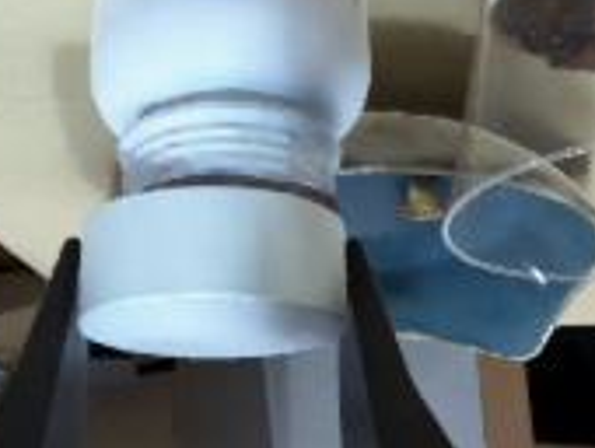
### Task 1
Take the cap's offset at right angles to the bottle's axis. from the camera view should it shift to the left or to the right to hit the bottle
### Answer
to the right
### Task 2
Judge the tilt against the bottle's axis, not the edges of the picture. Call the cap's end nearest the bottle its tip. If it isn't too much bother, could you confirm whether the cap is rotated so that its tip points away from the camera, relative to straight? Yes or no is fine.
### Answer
No
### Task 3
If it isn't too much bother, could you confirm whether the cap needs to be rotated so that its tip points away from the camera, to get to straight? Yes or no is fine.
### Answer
Yes
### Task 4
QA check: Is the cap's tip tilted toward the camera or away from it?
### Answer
The tip is tilted 2° toward the camera.
